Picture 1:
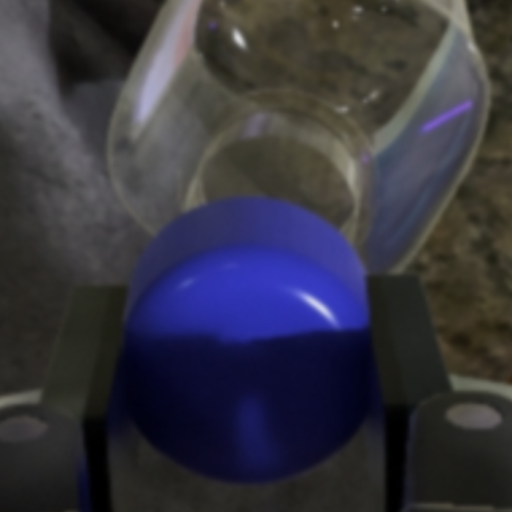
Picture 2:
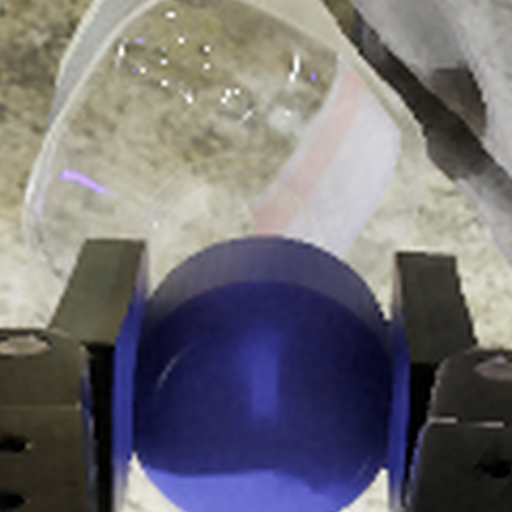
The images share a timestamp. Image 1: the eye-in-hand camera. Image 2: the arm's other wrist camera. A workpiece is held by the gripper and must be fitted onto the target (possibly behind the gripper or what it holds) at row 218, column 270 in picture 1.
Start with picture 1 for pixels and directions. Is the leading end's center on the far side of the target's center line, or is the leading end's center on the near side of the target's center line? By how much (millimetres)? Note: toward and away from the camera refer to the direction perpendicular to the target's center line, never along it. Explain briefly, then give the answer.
Picture 1: leading end at (249, 311), target at (270, 218)
Picture 2: leading end at (263, 358), target at (244, 289)
Let g be the gap along the axis, d the offset away from picture 1's camera, and s the offset to the right in picture 1
s ≈ 0.2 mm
In picture 1 it looks 12.1 mm out along the axis: 0.35 g + 0.94 d = 12.1
In picture 2 it looks 8.6 mm out along the axis: 0.33 g - 0.84 d - 0.42 s = 8.6
Solving: g = 30.3 mm, d = 1.6 mm
Answer: Far side, 1.6 mm
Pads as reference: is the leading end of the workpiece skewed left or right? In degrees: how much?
Right, 1°
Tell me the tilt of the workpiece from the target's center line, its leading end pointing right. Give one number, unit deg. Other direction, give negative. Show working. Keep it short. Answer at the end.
Leading end at (249, 311)
20 mm back along its center line: (246, 382)
If it were straight, that would be at (232, 382)
The difference has a component of 14.0 px right
At about 8.83 px/mm, that's 14.0 / 8.83 = 1.6 mm
Its rear end leans asin(1.6 / 20) = 5° that way, so its leading end points left
Answer: -5
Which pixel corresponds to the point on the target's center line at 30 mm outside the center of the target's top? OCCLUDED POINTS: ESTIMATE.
(251, 298)
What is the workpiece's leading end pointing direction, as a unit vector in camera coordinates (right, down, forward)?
[0.04, -0.34, 0.94]
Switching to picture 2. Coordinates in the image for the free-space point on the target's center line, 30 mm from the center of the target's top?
(259, 370)
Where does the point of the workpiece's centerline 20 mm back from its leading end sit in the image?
(261, 425)
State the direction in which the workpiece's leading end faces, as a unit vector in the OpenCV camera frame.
[0.05, -0.20, 0.98]
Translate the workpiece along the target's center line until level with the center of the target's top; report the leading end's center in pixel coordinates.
(247, 277)
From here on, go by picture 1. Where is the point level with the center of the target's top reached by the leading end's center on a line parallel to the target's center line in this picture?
(268, 229)
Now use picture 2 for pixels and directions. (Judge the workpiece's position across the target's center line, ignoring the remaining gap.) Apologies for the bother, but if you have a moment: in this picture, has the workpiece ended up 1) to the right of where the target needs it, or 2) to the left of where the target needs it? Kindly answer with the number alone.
1
